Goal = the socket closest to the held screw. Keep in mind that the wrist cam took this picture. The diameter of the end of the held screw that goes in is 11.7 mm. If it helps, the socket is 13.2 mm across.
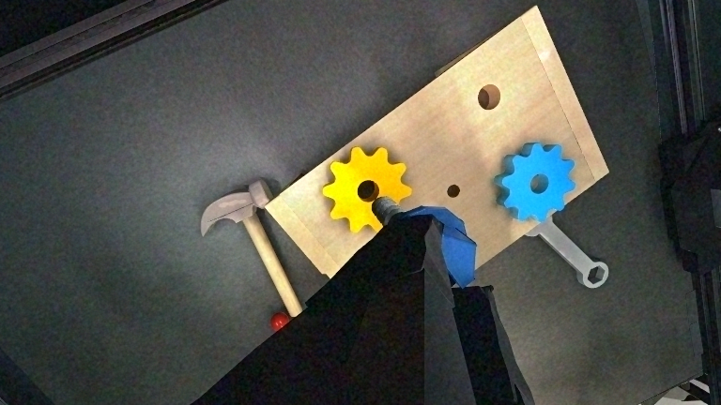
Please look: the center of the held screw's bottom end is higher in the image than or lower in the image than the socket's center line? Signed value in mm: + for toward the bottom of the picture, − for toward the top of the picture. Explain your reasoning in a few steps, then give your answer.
Leading end at (381, 206), socket at (368, 191)
Gap along the axis ≈ 29.3 mm
Pushed straight in, it lands at (371, 195)
Its miss has a component of 4.6 px toward the bottom of the picture
Scale that way ≈ 1.63 px/mm
Offset = 4.6 / 1.63 = 2.8 mm
So: 2.8
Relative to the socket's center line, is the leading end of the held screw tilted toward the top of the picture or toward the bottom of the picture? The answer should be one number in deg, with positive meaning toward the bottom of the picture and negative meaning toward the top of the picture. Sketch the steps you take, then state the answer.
Leading end at (381, 206)
10 mm back along its center line: (388, 214)
If it were straight, that would be at (385, 211)
The difference has a component of 3.2 px toward the bottom of the picture
At about 2.08 px/mm, that's 3.2 / 2.08 = 1.5 mm
Its back end leans asin(1.5 / 10) = 9° that way, so its leading end points toward the top of the picture
So: -9
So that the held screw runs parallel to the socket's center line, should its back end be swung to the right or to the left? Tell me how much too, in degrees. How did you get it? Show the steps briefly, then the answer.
Leading end at (381, 206)
10 mm back along its center line: (388, 214)
If it were straight, that would be at (385, 211)
The difference has a component of 2.6 px to the right
At about 2.1 px/mm, that's 2.6 / 2.1 = 1.2 mm
Its back end leans asin(1.2 / 10) = 7° that way, so its leading end points to the left
So: Left, 7 deg
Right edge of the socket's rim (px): (379, 191)
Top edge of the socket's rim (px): (368, 180)
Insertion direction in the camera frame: [-0.13, -0.21, 0.97]
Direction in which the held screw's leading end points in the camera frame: [-0.25, -0.35, 0.90]
